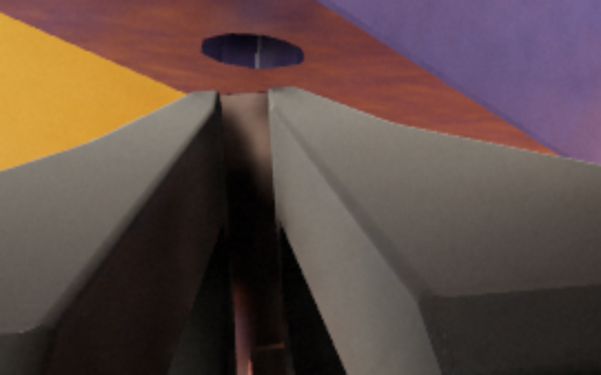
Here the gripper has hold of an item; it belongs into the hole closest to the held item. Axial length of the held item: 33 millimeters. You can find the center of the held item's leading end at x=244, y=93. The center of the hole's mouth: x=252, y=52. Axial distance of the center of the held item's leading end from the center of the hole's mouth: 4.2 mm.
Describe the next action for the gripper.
Tilt the item's tail end 9° left and 18° closer to the camera, pivoting on its leading end. Then push it straight in.
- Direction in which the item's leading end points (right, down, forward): [-0.06, -1.00, -0.04]
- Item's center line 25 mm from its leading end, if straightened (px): x=219, y=362
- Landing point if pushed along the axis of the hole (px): x=248, y=51
